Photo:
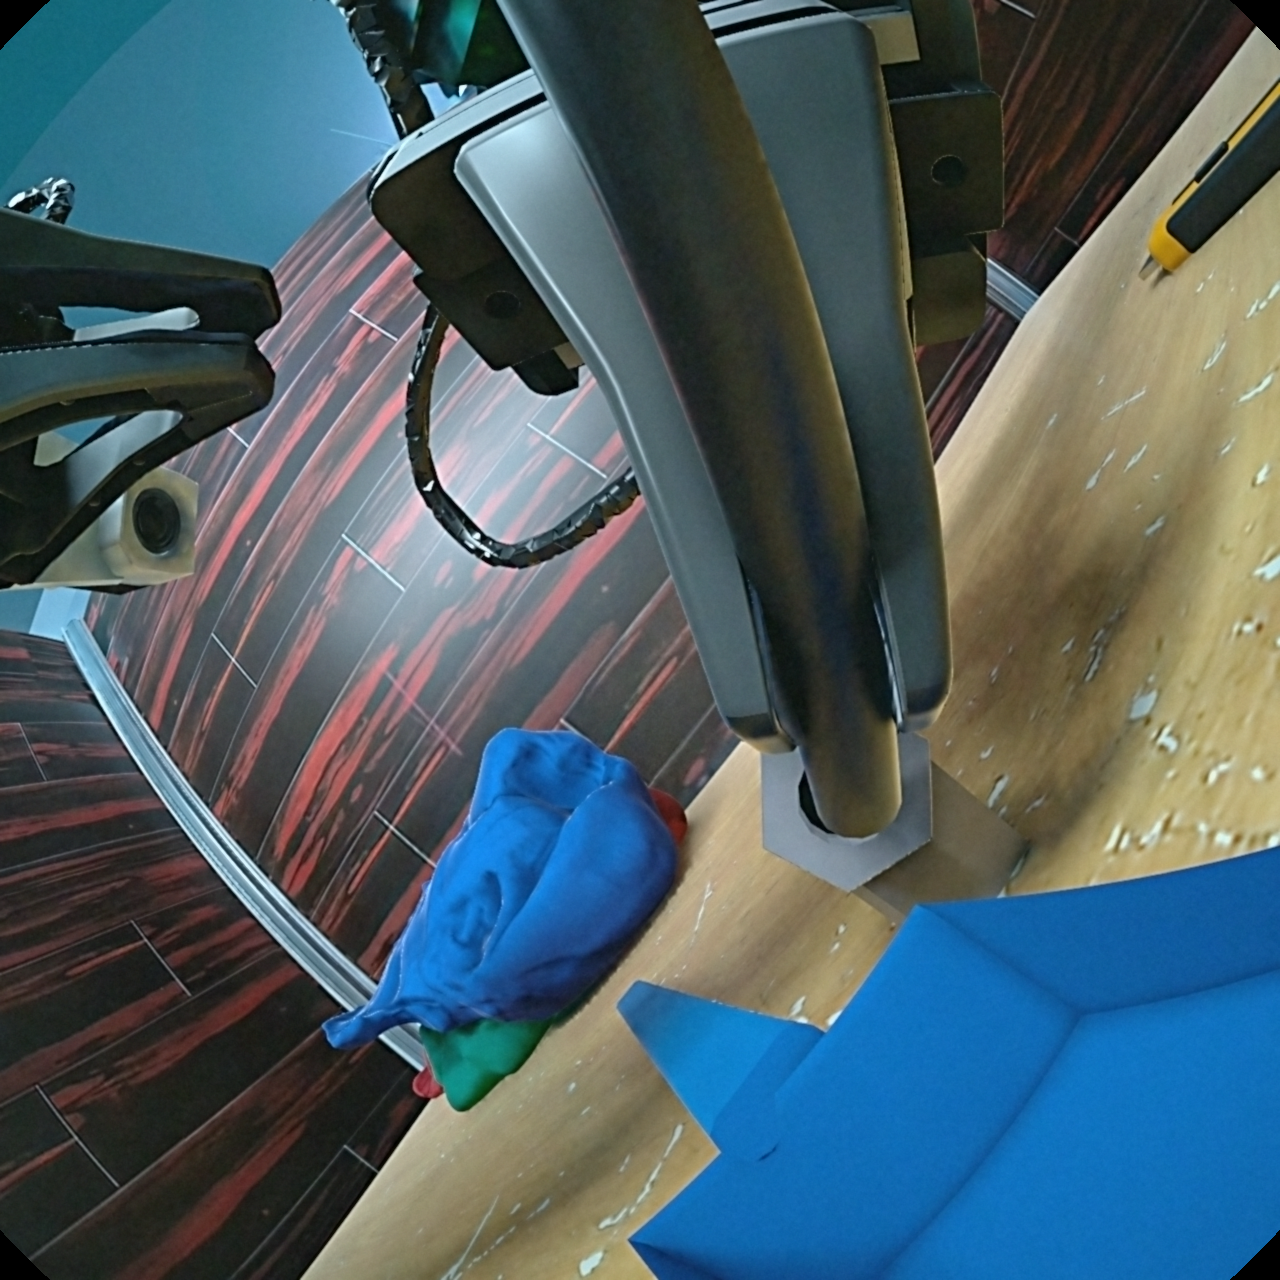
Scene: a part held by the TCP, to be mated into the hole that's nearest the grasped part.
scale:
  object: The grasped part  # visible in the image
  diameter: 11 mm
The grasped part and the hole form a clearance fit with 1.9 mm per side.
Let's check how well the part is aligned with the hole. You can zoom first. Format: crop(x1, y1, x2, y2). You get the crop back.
crop(500, 550, 1140, 1190)
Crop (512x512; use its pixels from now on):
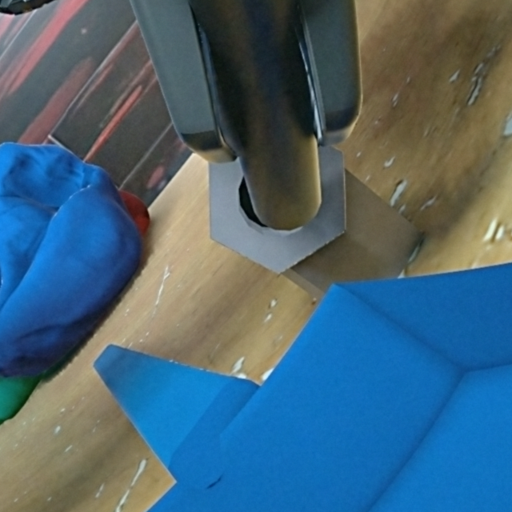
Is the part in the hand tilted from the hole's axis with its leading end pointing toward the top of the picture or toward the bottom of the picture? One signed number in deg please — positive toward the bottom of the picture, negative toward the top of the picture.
+36
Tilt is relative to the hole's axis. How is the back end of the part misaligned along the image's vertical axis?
Tilted up
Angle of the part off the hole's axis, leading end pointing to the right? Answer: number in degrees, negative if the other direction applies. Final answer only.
+9
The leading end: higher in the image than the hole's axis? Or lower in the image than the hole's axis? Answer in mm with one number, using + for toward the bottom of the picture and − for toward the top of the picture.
+1
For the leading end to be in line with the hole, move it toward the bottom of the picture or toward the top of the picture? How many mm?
Up, 1 mm
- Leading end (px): [287, 204]
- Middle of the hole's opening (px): [278, 196]
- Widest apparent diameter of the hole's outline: 83 px
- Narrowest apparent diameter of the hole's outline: 78 px
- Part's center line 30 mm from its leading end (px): [260, 68]
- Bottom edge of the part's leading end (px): [285, 234]
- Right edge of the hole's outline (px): [318, 194]
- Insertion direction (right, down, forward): [0.27, 0.19, 0.94]
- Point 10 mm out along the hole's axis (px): [282, 200]
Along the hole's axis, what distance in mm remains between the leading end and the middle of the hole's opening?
Unclear when looking along the axis: probably 6 to 17 mm. A side view would settle it.
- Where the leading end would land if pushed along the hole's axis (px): [283, 200]
